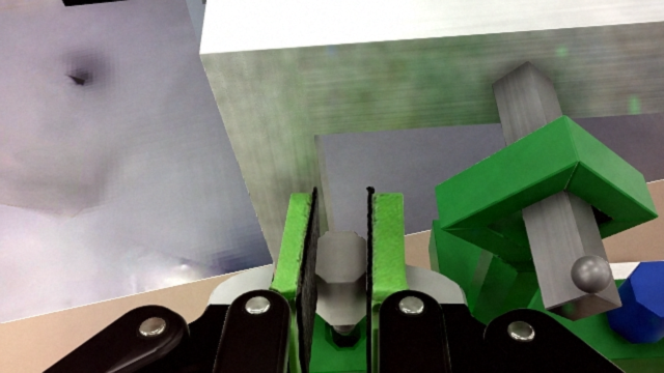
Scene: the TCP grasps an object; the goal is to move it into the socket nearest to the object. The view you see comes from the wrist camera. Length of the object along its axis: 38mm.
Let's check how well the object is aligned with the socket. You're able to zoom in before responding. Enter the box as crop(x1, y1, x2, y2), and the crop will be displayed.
crop(280, 260, 390, 370)
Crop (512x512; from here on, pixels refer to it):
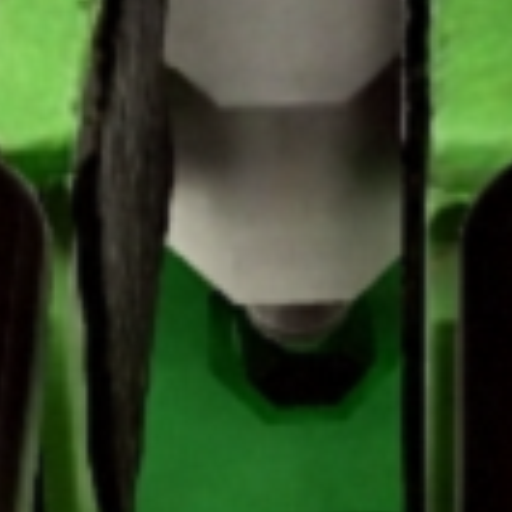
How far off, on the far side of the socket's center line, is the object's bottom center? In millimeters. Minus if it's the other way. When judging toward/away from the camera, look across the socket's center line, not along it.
0
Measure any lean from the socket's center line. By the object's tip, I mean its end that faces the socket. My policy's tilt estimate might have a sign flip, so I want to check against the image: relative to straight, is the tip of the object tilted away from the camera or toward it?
The tip is tilted toward the camera.
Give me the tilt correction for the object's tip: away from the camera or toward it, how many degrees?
Away from the camera, 9°
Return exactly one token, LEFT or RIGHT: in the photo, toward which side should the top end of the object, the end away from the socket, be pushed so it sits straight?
LEFT
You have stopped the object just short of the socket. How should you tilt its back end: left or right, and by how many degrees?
Left, 3°
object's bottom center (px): [299, 325]
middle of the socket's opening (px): [302, 329]
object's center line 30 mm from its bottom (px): [285, 61]
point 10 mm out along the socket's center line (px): [294, 274]
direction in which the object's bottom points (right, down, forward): [0.04, 0.67, 0.74]
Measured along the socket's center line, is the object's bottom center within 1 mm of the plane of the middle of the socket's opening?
yes
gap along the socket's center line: 1 mm
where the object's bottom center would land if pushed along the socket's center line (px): [300, 329]
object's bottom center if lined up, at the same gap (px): [302, 325]
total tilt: 9 deg
